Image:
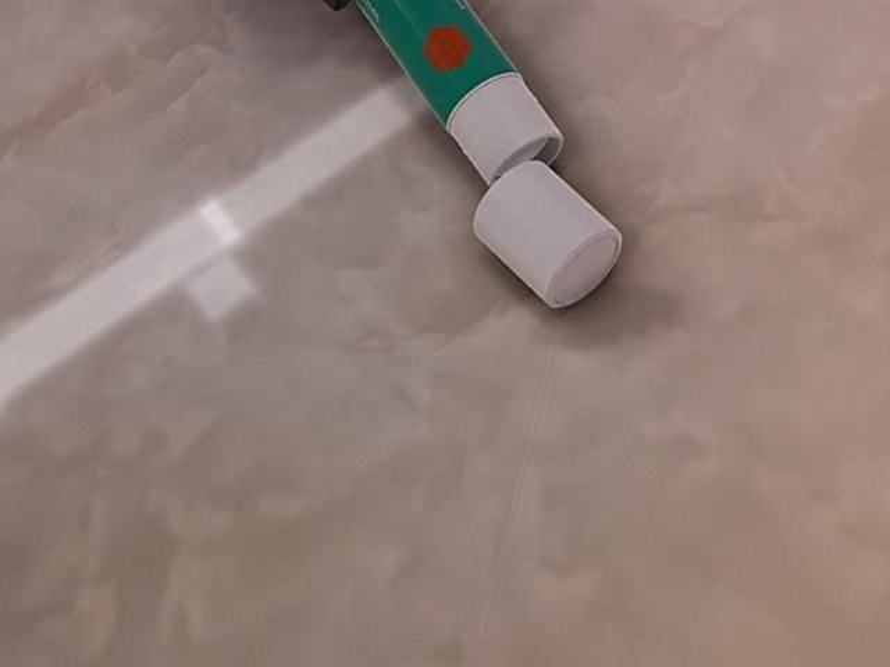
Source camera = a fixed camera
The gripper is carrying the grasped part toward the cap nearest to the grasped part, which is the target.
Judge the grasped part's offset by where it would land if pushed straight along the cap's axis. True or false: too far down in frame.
False
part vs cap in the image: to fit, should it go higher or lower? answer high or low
low
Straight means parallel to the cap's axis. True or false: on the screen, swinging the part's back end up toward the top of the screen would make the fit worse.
True
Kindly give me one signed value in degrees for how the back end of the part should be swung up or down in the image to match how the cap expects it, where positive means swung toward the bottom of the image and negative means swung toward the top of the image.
+11.0°
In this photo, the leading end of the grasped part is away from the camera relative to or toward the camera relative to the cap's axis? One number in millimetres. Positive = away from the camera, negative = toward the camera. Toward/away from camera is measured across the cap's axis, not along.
5
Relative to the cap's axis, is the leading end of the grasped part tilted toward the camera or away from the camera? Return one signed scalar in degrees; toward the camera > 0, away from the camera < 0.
-8.2
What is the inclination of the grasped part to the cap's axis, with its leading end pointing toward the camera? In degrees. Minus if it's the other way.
-8.2
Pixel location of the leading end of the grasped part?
[527, 164]
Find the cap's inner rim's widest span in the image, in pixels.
94 px
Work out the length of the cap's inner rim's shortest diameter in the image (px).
45 px
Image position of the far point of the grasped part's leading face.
[539, 174]
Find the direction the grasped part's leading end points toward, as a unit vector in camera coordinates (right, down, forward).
[0.53, 0.80, -0.28]
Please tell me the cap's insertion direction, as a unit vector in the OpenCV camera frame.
[0.61, 0.66, -0.44]
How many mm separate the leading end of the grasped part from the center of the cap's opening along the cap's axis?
6 mm
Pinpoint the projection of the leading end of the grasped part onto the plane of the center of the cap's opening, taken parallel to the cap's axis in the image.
[546, 180]
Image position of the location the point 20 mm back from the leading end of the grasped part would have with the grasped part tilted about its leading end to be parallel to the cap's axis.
[466, 109]
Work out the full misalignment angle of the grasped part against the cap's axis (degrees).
13.7°
